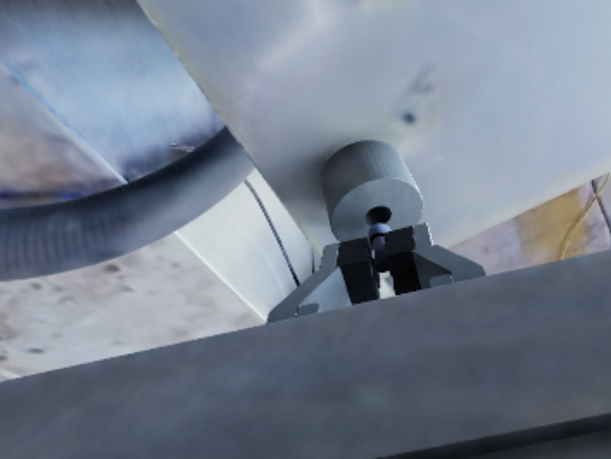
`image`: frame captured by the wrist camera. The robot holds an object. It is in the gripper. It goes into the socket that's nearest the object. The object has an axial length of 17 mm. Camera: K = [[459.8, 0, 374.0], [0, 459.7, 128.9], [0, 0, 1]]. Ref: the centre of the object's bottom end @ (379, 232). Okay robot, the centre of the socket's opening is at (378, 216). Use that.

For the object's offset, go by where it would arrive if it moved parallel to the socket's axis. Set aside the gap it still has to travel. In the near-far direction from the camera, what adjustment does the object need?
Move it nearer the camera.
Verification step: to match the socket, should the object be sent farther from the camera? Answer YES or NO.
NO
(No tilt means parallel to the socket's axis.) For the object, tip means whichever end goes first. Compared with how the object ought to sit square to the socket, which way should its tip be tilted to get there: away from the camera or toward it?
Toward it
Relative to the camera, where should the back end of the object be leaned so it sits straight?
Away from the camera
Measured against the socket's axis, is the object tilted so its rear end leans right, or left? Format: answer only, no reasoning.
Left
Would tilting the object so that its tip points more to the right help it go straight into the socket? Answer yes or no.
no
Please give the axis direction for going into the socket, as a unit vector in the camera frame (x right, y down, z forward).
[-0.25, -0.52, 0.82]
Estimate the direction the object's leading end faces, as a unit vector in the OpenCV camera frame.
[-0.04, -0.45, 0.89]
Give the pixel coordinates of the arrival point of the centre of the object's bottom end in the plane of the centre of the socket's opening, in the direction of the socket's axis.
(376, 223)
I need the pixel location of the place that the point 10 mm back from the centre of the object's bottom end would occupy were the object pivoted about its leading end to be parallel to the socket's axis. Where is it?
(387, 253)
